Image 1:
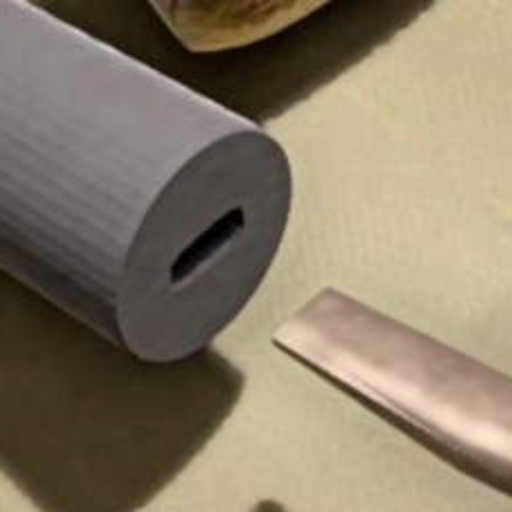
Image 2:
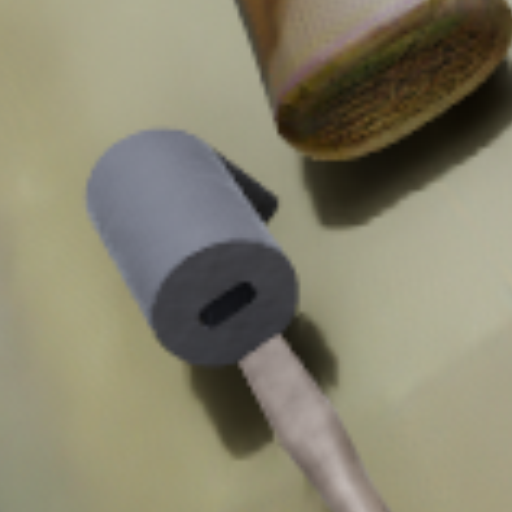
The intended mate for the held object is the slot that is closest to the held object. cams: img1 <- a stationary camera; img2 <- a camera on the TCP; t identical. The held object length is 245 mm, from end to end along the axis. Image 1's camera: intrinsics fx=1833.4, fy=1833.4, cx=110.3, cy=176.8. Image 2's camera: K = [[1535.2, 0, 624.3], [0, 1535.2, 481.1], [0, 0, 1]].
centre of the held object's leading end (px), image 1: [300, 315]
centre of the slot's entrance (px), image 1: [207, 247]
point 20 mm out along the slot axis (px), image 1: [405, 365]
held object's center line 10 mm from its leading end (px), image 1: [402, 374]
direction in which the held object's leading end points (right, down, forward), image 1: [-0.70, -0.40, 0.59]
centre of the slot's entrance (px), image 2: [227, 305]
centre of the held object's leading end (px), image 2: [260, 351]
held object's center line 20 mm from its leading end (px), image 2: [315, 438]
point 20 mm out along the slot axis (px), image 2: [280, 389]
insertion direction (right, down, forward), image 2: [-0.50, -0.62, 0.61]
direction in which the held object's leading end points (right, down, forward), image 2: [-0.50, -0.61, 0.62]
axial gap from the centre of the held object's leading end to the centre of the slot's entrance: 9.4 mm
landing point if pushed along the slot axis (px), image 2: [236, 312]
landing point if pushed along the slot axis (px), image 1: [213, 262]
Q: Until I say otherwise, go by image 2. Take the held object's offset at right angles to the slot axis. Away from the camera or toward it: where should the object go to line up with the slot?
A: Toward it
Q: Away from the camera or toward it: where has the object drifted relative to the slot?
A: Away from it
